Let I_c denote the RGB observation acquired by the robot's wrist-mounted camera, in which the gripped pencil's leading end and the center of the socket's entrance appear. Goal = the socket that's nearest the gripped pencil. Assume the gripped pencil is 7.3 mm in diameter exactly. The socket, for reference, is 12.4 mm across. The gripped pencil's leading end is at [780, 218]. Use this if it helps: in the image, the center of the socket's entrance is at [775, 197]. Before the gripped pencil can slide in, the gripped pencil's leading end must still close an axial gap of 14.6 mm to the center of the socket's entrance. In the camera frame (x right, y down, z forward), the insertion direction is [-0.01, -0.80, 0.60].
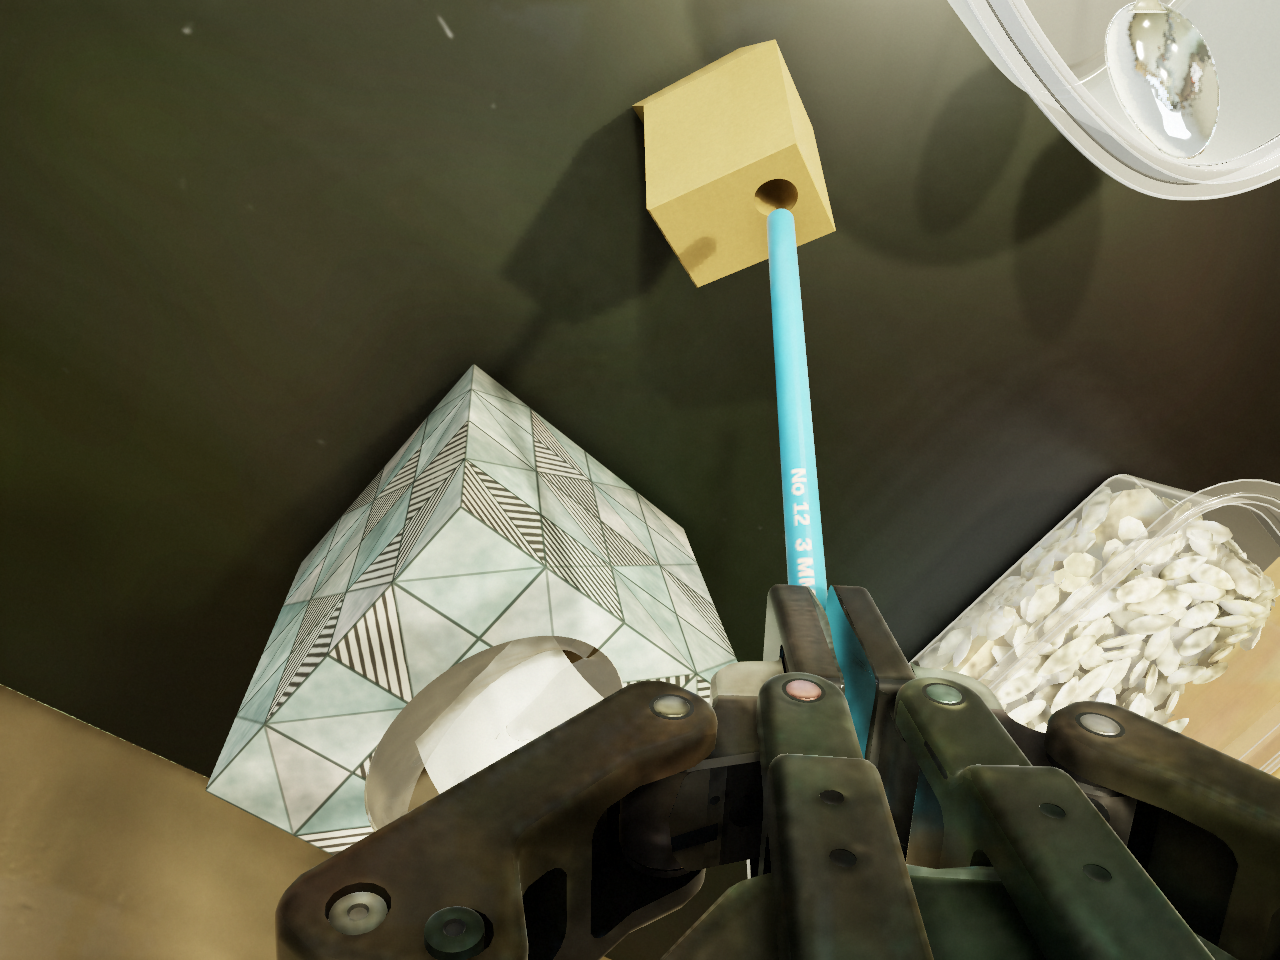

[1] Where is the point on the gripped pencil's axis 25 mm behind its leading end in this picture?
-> [784, 280]
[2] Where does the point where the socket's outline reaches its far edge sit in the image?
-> [778, 215]
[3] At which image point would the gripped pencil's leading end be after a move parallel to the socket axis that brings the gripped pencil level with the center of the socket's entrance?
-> [774, 185]
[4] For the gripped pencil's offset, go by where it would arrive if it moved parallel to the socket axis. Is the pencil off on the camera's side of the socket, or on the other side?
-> the camera's side
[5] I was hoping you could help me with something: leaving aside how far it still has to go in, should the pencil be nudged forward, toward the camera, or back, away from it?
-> back
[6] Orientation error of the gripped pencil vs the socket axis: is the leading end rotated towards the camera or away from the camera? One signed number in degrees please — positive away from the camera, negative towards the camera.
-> +1
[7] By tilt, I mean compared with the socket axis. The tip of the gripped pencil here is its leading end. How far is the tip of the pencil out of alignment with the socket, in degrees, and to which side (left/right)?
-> 3 degrees, right
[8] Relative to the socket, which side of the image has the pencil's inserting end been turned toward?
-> Right
